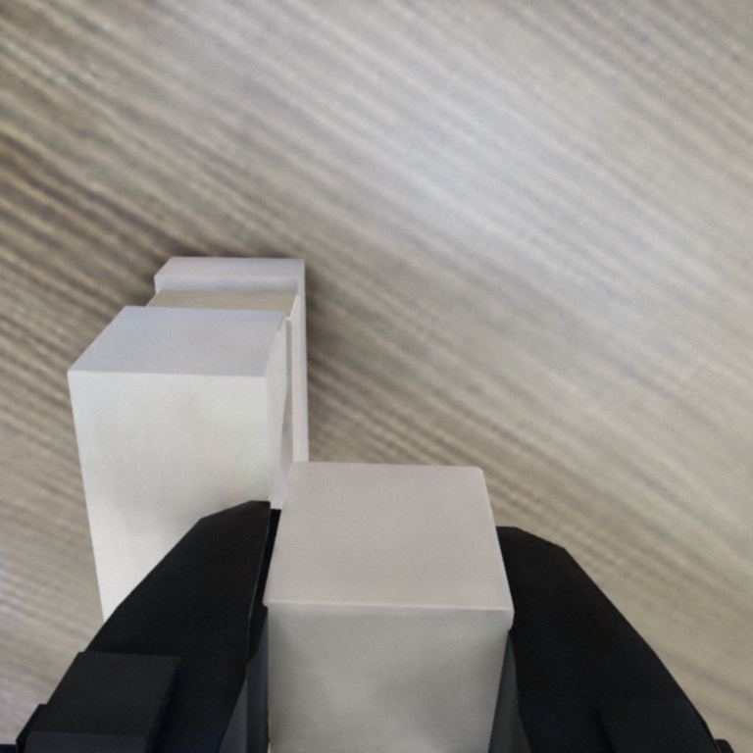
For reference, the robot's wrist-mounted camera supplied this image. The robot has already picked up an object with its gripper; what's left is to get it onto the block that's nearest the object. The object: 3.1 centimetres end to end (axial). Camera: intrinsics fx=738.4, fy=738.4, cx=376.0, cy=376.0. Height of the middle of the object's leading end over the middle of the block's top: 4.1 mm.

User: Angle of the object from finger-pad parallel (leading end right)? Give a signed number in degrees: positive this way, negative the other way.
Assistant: 0
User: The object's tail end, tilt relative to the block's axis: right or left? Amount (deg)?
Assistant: 0°
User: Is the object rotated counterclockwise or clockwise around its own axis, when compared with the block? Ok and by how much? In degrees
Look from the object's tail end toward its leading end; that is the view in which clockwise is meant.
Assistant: 0°
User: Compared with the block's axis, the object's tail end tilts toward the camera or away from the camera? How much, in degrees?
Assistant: Away, 1°
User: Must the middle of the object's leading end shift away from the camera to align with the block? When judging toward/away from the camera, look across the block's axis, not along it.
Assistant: Yes
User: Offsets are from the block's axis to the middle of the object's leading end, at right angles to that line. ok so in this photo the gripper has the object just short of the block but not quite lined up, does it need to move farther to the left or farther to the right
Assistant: farther to the left
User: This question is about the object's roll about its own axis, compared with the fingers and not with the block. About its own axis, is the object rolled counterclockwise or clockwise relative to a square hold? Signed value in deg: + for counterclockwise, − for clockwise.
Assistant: 1
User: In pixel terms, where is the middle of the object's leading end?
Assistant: (383, 539)
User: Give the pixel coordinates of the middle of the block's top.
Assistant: (180, 543)
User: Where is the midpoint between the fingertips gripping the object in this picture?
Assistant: (383, 583)
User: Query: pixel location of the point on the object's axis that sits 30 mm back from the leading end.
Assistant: (384, 693)
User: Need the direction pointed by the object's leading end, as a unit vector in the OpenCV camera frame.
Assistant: [0.00, -0.43, 0.90]
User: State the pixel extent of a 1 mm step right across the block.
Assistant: 6.1
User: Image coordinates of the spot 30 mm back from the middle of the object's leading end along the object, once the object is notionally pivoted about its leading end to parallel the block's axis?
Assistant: (386, 691)
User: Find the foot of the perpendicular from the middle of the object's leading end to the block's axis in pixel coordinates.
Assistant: (174, 559)
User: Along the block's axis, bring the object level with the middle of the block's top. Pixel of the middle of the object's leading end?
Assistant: (383, 523)
